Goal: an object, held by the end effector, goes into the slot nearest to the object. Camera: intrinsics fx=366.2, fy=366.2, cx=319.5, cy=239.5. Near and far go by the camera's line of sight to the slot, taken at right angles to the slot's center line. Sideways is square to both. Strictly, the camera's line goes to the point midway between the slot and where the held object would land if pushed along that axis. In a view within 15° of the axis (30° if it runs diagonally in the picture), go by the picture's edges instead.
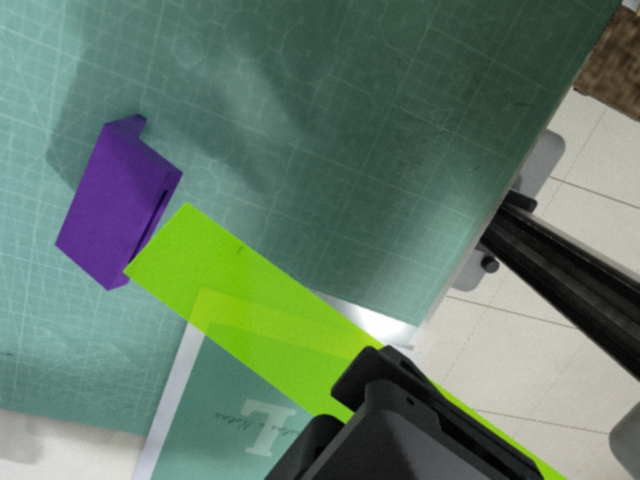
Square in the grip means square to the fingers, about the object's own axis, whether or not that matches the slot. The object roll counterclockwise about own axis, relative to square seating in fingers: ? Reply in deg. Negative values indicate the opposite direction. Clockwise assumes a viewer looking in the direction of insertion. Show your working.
Across its leading end, its midline runs from (123, 271) to (186, 202)
Square in the fingers, that would run from (135, 271) to (177, 198)
So it's rolled about 29° clockwise
So: -29

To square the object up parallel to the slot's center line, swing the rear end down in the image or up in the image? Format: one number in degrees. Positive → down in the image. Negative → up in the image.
3

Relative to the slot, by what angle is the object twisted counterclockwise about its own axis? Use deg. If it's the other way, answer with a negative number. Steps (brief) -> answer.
Across its leading end, its midline runs from (123, 271) to (186, 202)
Matched to the slot, that would run from (138, 269) to (174, 198)
So it's rolled about 34° clockwise
So: -34

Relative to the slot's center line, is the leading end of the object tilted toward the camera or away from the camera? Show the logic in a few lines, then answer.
If it were straight, the object would be seen about 63° from end-on
It's seen about 67° from end-on
Its rear end leans 67 - 63 = 4° away from the camera, so its leading end points toward the camera
So: toward
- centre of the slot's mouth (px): (147, 228)
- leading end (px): (156, 235)
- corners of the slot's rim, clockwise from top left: (164, 190), (168, 189), (132, 262), (127, 263)
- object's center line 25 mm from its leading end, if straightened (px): (190, 263)
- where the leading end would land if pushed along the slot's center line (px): (147, 228)
